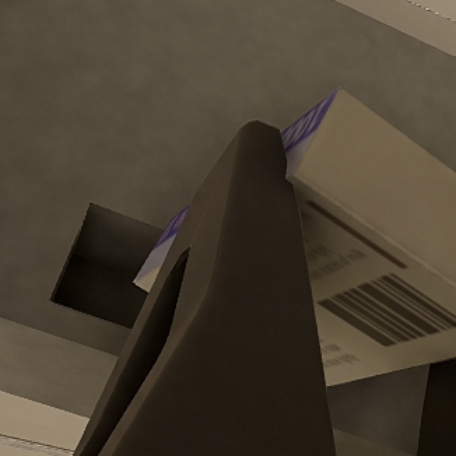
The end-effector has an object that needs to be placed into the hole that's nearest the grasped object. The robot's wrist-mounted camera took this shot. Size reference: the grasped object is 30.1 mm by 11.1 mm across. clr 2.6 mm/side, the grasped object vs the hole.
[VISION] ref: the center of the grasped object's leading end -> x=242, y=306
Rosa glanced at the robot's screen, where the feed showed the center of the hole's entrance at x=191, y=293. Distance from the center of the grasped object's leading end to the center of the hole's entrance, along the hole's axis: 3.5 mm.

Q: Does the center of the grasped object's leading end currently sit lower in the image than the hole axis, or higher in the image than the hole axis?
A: lower
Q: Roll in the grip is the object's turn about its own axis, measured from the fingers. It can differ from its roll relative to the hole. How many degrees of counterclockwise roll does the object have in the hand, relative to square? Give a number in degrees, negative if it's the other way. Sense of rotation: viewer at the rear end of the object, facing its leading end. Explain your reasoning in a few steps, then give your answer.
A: Across its leading end, its midline runs from x=152, y=250 to x=326, y=359
Square in the fingers, that would run from x=141, y=275 to x=334, y=335
So it's rolled about 15° clockwise
=> -15
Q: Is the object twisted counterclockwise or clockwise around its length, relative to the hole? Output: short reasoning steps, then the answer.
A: Across its leading end, its midline runs from x=152, y=250 to x=326, y=359
Matched to the hole, that would run from x=144, y=265 to x=332, y=344
So it's rolled about 9° clockwise
=> clockwise
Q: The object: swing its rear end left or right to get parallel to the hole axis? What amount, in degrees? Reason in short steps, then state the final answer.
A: Leading end at x=242, y=306
50 mm back along its center line: x=423, y=223
If it were straight, that would be at x=379, y=133
The difference has a component of 50.4 px right
At about 9.16 px/mm, that's 50.4 / 9.16 = 5.5 mm
Its rear end leans asin(5.5 / 50) = 6° that way, so its leading end points left
=> 6° left
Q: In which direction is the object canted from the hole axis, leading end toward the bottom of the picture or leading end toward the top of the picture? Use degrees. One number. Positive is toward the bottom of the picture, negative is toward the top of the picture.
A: -10
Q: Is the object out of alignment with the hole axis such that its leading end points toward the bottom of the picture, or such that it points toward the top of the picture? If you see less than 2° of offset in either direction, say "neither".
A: up
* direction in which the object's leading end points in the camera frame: [-0.52, 0.23, 0.82]
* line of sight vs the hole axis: 26°
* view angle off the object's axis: 23°
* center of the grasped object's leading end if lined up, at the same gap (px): x=197, y=284
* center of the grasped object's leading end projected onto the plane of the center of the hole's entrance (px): x=235, y=315
